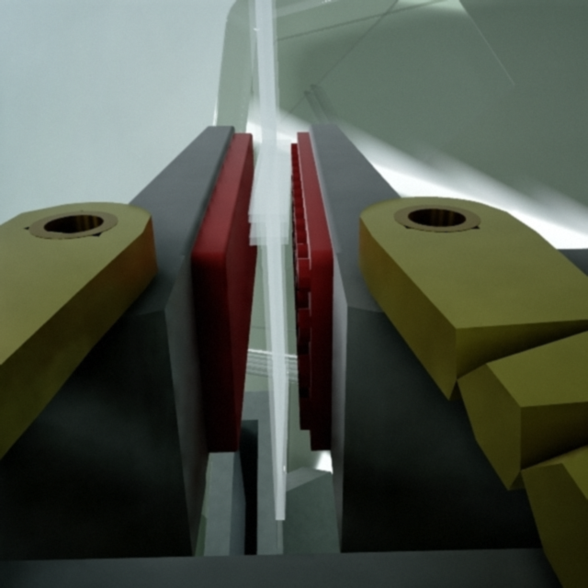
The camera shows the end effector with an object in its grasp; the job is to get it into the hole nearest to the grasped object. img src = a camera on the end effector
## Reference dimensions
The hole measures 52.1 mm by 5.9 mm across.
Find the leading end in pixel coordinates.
(283, 437)
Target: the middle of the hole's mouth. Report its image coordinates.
(244, 507)
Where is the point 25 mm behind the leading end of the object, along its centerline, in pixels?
(279, 335)
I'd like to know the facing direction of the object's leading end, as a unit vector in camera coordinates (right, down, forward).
[0.03, 0.90, 0.44]
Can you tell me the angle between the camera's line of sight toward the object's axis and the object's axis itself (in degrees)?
51
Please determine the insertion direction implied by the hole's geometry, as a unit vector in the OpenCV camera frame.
[0.03, 0.80, 0.60]
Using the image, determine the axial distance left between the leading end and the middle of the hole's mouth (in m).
0.020
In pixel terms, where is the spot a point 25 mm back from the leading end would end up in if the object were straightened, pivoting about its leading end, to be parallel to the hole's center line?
(278, 350)
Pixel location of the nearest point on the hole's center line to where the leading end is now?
(237, 450)
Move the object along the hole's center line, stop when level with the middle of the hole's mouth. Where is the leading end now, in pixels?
(286, 494)
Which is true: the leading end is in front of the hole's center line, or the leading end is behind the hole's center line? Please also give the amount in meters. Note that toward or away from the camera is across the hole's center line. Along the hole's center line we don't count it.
0.002 m behind
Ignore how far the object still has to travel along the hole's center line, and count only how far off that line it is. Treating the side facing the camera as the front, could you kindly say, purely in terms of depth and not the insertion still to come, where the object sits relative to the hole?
Behind it
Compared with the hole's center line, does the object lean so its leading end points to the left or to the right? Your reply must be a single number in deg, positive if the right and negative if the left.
-1
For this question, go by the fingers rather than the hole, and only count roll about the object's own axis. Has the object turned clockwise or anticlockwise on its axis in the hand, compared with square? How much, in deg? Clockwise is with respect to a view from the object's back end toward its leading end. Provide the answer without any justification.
1° clockwise
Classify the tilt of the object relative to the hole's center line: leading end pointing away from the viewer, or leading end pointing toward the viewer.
Toward
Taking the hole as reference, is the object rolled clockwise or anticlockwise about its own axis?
Clockwise
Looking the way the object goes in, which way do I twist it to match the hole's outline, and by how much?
Counterclockwise, 2°
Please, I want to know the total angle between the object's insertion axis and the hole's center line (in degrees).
11
